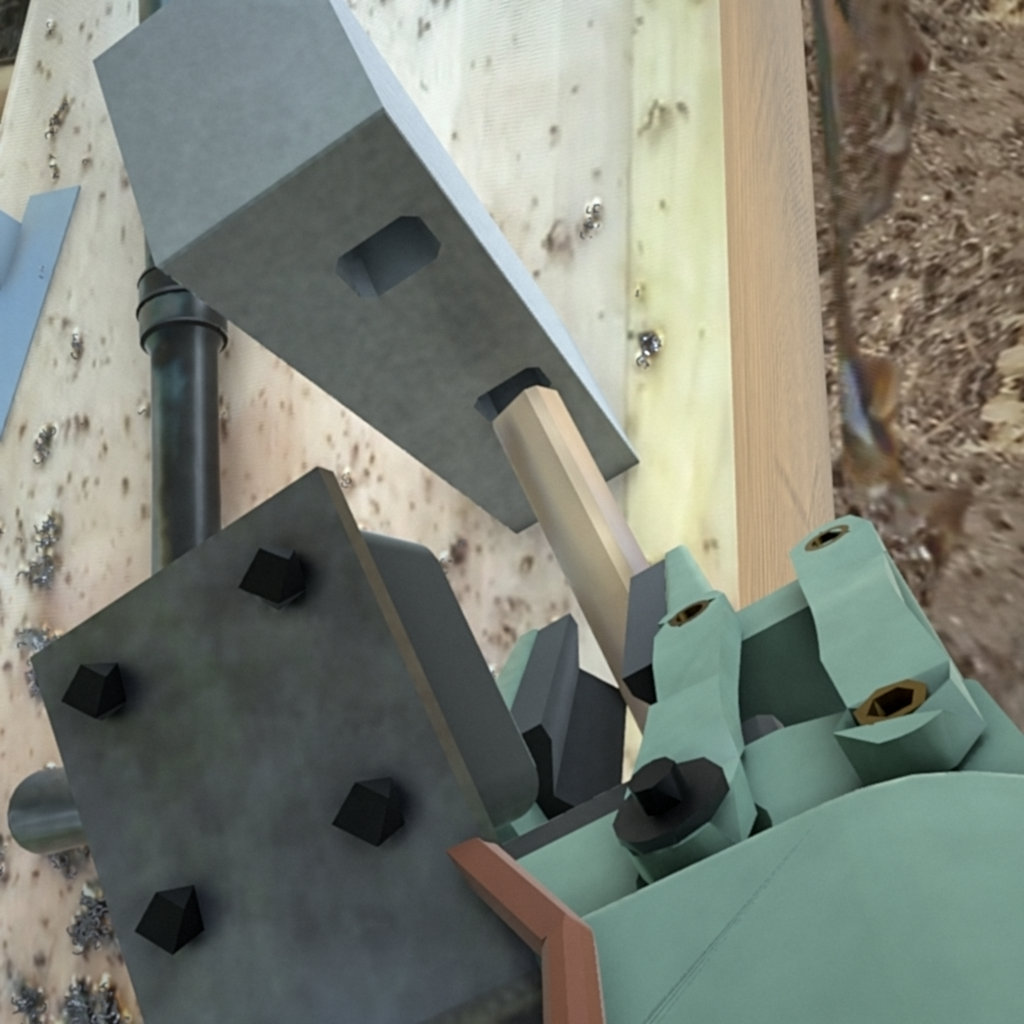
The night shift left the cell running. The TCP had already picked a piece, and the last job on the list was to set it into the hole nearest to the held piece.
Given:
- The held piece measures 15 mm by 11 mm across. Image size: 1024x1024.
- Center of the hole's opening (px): [513, 394]
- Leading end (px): [524, 409]
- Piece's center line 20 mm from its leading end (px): [561, 481]
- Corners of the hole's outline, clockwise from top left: [469, 402], [535, 362], [555, 386], [492, 424]
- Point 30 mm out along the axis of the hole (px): [565, 500]
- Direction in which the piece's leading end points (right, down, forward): [-0.39, -0.82, 0.42]
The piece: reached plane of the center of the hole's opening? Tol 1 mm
No
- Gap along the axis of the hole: 7.2 mm
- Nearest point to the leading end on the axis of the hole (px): [525, 418]
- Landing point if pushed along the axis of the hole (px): [512, 385]
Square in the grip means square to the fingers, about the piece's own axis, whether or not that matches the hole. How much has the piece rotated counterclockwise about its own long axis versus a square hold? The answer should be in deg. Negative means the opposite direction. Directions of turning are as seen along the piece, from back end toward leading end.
20
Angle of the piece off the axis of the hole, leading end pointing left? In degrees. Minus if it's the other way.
0
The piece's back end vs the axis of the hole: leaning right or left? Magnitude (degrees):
0 degrees
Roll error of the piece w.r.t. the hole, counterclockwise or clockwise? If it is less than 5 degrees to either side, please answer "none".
Counterclockwise
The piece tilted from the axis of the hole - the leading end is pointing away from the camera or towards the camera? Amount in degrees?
0 degrees
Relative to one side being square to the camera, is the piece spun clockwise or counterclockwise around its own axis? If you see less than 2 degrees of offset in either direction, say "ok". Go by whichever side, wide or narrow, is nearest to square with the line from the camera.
Counterclockwise
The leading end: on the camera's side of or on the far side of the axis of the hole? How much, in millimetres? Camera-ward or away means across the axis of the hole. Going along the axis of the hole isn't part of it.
3.7 mm to the camera's side
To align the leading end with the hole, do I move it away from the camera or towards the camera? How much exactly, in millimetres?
3.7 mm away
